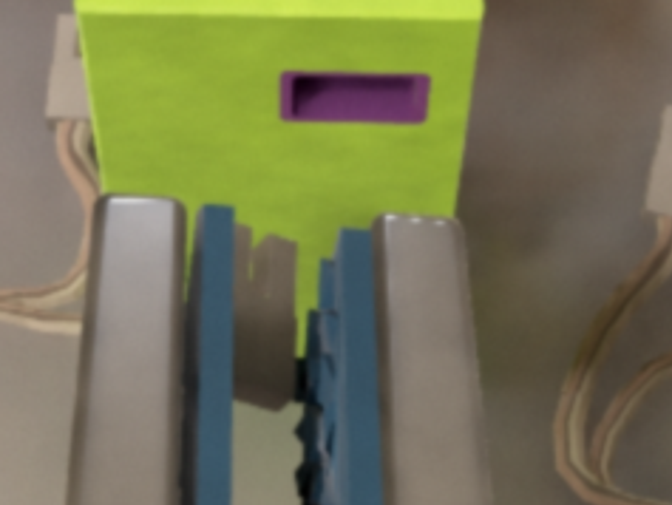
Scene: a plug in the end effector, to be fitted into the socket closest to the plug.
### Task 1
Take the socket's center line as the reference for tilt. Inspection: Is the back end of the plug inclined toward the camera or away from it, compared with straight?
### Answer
The back end is inclined 5° toward the camera.
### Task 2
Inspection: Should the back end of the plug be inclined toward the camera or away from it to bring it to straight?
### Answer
The back end should be inclined 5° away from the camera.
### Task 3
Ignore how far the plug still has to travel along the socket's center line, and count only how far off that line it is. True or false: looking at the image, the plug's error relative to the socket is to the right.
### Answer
False
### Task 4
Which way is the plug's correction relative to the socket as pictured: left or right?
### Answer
Right
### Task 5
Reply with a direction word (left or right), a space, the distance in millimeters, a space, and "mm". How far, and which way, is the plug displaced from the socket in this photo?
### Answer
left 7.5 mm
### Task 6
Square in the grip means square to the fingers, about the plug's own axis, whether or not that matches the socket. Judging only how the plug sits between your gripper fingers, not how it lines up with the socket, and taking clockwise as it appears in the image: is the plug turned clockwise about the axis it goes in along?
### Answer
Yes
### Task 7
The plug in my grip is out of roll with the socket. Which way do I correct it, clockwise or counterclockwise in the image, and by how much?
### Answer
Counterclockwise, by 29°.
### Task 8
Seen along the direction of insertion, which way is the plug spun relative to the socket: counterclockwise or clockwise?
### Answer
It's spun clockwise.
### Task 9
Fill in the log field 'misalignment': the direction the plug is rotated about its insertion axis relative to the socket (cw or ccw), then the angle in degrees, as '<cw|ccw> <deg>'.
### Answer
cw 29
